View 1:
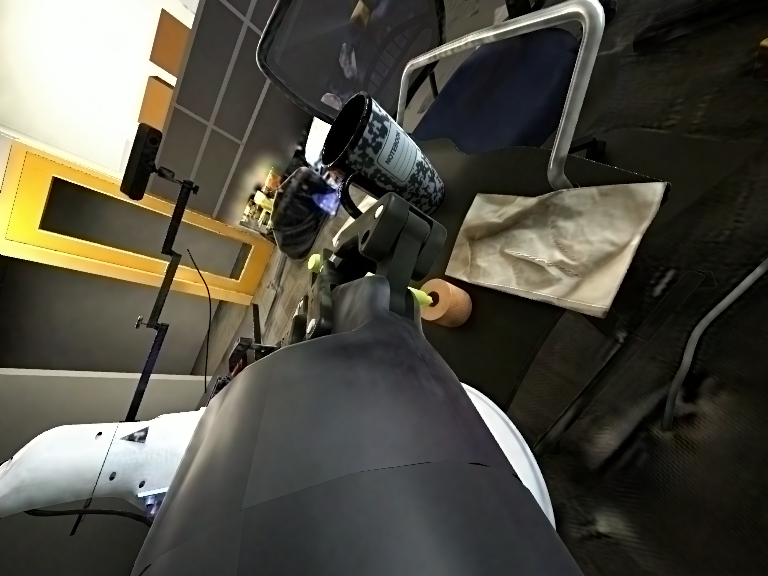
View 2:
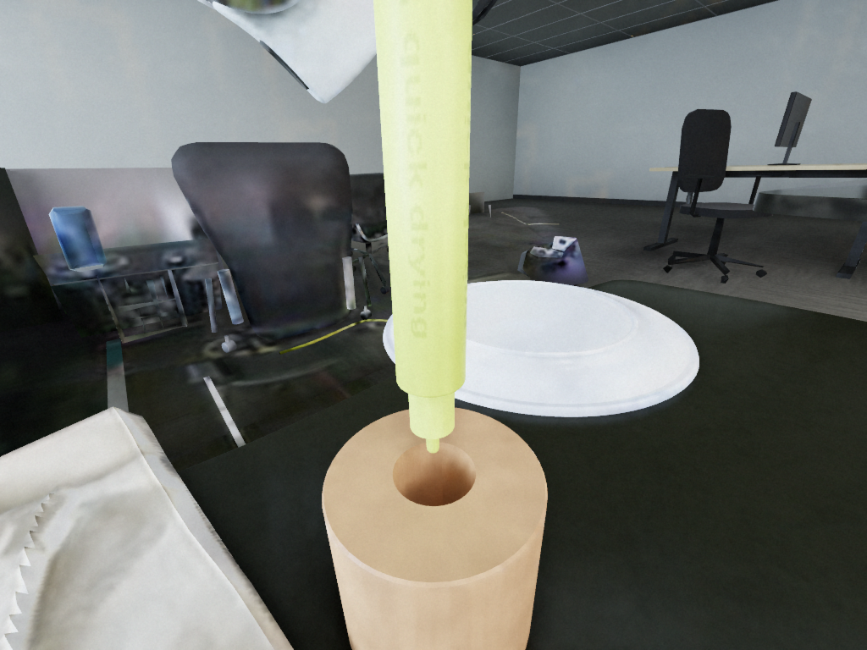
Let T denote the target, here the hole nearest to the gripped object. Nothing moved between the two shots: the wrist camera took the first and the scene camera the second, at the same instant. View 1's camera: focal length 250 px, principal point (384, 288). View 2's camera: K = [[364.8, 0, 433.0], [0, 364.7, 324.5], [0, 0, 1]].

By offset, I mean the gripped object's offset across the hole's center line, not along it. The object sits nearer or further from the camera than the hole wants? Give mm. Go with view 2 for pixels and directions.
Further, 4 mm.
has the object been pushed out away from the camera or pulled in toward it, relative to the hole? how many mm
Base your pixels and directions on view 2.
pushed out away from the camera, 4 mm
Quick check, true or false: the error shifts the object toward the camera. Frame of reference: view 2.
False
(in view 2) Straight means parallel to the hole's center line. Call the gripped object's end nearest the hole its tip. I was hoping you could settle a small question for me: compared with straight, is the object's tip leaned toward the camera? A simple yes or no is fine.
Yes
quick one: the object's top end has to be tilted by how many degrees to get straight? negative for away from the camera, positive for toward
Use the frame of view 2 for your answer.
+2°
